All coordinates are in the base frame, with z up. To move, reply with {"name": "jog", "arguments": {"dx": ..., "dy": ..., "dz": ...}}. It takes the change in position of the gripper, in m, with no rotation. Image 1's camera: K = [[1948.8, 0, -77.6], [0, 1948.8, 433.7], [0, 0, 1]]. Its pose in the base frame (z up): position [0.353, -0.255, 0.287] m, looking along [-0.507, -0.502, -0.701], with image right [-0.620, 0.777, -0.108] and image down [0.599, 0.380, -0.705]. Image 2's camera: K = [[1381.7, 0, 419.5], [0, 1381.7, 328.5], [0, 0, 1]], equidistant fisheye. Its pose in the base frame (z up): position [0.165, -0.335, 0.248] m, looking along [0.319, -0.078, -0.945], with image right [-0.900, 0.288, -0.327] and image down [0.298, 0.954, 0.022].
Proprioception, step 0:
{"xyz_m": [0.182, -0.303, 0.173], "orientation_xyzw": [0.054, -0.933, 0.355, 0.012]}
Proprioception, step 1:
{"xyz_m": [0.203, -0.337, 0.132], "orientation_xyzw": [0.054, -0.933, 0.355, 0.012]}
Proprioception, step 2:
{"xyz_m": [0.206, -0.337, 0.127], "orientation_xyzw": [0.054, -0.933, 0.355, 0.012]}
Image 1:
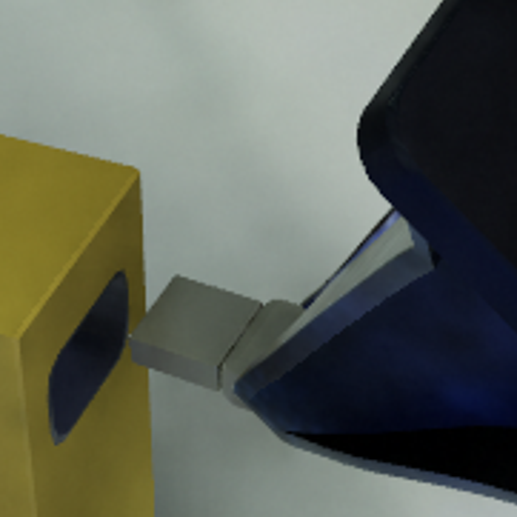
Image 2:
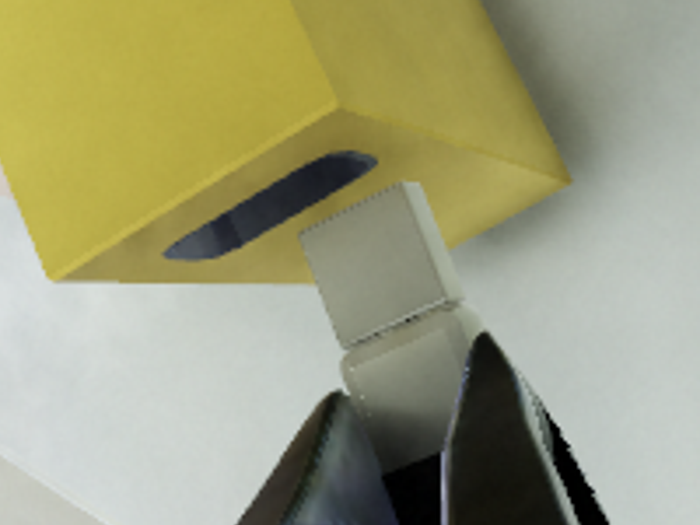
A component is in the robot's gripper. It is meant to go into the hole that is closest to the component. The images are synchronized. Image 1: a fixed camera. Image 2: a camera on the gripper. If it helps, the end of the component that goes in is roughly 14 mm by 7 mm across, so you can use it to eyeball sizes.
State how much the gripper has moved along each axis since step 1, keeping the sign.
[0.003, 0.000, -0.005]
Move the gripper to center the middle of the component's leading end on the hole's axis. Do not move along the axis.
{"name": "jog", "arguments": {"dx": 0.008, "dy": 0.001, "dz": -0.001}}
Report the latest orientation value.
[0.054, -0.933, 0.355, 0.012]
